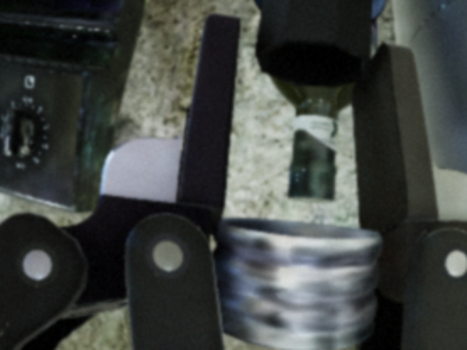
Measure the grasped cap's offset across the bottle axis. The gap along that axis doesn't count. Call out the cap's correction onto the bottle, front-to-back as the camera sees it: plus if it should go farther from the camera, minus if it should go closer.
+1.9 mm

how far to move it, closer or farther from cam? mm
farther, 1.9 mm

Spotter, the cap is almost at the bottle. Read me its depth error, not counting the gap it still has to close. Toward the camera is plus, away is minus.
+1.9 mm

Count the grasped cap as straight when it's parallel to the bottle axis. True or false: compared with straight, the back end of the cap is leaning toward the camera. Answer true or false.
false
